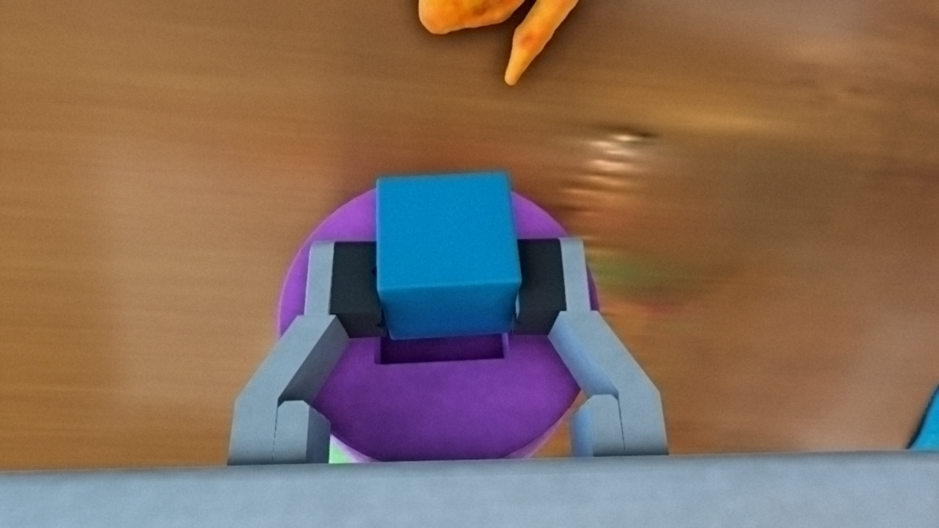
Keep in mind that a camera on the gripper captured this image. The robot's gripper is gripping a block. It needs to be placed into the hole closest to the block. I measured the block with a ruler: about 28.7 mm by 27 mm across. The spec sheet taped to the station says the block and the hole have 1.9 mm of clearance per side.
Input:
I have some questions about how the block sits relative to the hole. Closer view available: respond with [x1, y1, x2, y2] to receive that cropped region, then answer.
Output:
[330, 140, 620, 430]
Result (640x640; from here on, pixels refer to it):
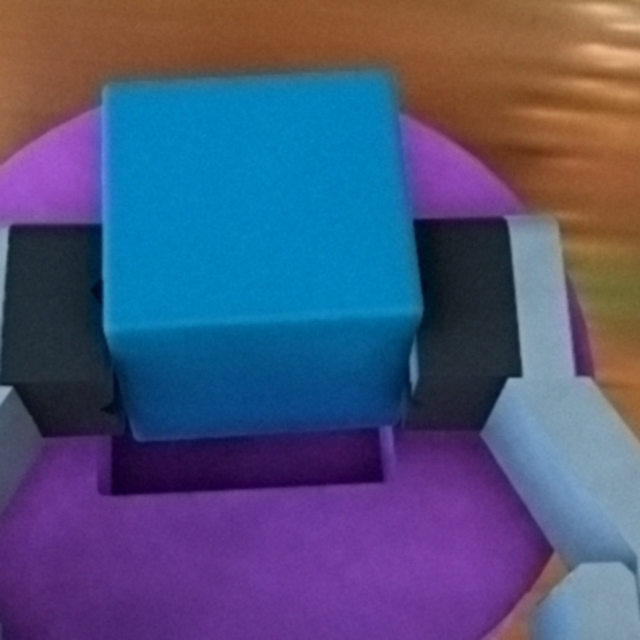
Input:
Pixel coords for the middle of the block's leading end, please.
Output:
(260, 323)
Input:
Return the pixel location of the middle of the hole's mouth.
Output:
(242, 360)
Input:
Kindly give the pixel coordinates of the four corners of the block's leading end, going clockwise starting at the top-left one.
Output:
(130, 226), (375, 212), (399, 427), (133, 444)
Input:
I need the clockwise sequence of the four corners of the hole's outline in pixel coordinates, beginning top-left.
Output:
(100, 248), (373, 237), (397, 481), (96, 496)
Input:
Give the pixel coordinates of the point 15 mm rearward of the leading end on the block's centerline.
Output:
(258, 260)
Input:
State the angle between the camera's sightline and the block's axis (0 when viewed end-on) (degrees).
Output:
26
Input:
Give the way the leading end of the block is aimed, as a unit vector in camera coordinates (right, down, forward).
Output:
[-0.02, 0.46, 0.89]
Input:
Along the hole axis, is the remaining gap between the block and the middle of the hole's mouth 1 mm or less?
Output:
No
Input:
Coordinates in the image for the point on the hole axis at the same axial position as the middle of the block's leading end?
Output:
(242, 347)
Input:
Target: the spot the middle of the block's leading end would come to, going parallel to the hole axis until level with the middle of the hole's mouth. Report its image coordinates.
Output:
(260, 336)
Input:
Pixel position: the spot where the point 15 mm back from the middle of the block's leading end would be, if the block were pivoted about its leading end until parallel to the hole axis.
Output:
(259, 257)
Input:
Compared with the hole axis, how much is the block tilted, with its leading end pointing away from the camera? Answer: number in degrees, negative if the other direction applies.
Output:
1
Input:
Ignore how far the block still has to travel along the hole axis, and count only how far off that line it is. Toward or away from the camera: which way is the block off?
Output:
Away from the camera
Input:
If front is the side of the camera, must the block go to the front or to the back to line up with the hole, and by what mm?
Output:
To the front, 2.9 mm.
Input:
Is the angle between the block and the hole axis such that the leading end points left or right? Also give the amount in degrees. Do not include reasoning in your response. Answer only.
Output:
0°
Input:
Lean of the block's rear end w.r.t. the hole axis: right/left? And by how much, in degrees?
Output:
0°
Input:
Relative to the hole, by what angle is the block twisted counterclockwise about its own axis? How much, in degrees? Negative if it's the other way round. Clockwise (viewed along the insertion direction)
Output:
1
